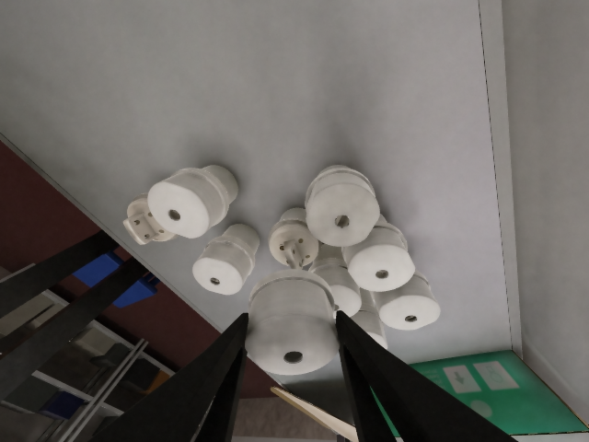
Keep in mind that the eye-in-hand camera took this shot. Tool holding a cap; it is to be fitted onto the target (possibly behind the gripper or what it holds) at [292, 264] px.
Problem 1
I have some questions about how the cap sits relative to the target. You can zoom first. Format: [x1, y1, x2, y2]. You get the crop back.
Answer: [220, 230, 370, 380]
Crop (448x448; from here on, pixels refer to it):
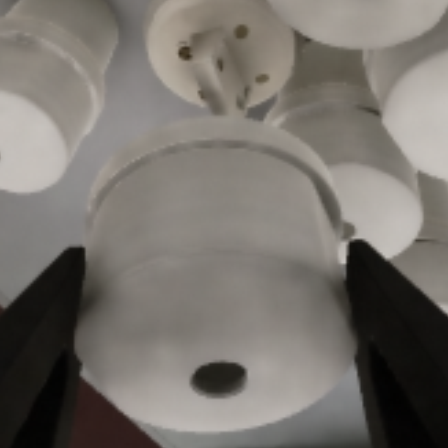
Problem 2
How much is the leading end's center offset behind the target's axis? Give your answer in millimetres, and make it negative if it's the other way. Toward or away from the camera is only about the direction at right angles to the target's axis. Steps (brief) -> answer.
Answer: Leading end at [213, 214], target at [216, 100]
Gap along the axis ≈ 33.0 mm
Pushed straight on, it lands at [232, 102]
Its miss has a component of 1.7 px toward the viewer
Scale that way ≈ 2.91 px/mm
Offset = 1.7 / 2.91 = 0.6 mm
=> -0.6
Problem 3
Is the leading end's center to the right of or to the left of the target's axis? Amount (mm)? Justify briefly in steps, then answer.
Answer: Leading end at [213, 214], target at [216, 100]
Gap along the axis ≈ 33.0 mm
Pushed straight on, it lands at [232, 102]
Its miss has a component of 16.1 px to the right
Scale that way ≈ 3.91 px/mm
Offset = 16.1 / 3.91 = 4.1 mm
=> 4.1 mm right
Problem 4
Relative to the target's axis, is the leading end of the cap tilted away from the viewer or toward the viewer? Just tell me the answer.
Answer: Away
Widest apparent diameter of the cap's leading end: 249 px
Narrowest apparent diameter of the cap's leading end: 181 px
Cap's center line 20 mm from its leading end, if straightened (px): [196, 315]
